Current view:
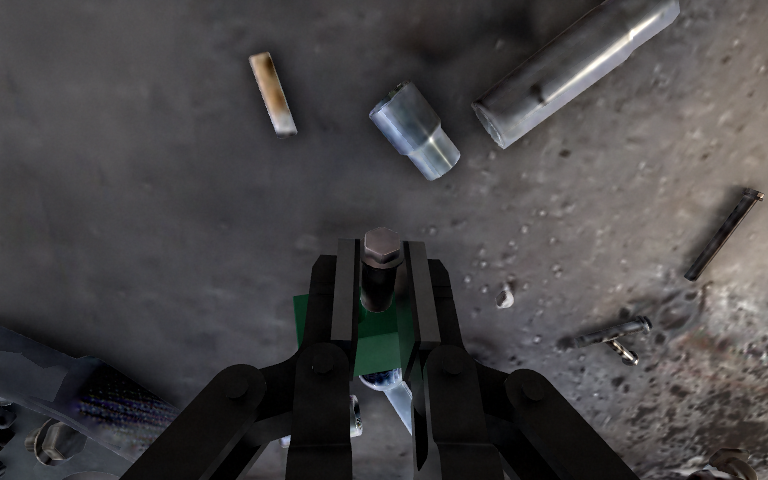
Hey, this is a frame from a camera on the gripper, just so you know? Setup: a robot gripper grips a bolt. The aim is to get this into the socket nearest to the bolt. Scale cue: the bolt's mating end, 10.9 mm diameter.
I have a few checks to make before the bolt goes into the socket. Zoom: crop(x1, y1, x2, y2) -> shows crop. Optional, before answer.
crop(290, 190, 470, 370)
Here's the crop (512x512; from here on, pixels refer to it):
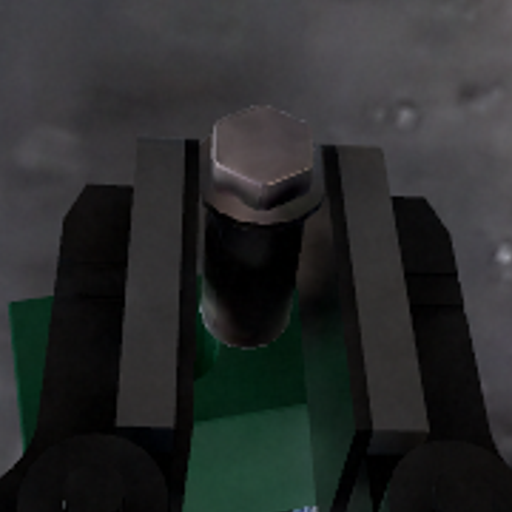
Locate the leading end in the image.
[245, 311]
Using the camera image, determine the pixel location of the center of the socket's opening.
[171, 343]
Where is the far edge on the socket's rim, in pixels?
[175, 302]
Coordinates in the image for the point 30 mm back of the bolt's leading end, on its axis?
[264, 143]
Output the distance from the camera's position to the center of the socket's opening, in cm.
16.0 cm
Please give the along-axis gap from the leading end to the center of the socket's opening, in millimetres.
13.9 mm
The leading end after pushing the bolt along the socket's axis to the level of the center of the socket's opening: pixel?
[238, 369]
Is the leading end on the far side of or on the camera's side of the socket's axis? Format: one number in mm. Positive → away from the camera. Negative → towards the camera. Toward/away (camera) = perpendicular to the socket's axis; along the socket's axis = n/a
-3.1
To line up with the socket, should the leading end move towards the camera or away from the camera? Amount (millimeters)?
away, 3.1 mm
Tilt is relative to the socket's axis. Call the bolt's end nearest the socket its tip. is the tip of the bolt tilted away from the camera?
no
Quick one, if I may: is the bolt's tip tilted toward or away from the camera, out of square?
Toward
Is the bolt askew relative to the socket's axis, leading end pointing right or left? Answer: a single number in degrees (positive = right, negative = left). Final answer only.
0
